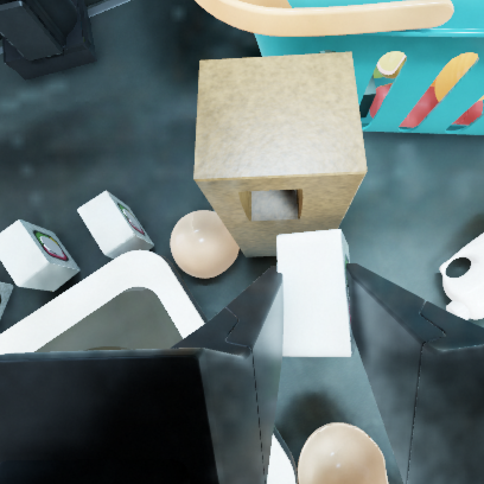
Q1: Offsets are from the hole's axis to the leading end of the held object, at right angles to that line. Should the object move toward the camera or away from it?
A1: away
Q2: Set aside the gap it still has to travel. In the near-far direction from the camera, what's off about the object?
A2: It's too near the camera.
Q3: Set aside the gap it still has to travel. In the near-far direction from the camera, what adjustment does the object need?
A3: Move it farther from the camera.
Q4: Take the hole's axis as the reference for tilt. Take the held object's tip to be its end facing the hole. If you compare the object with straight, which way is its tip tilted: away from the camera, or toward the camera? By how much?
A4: Toward the camera, 3 degrees
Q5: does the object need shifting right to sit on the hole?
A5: no
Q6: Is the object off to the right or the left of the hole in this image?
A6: The right
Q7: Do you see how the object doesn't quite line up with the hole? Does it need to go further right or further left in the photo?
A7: It needs to go further left.
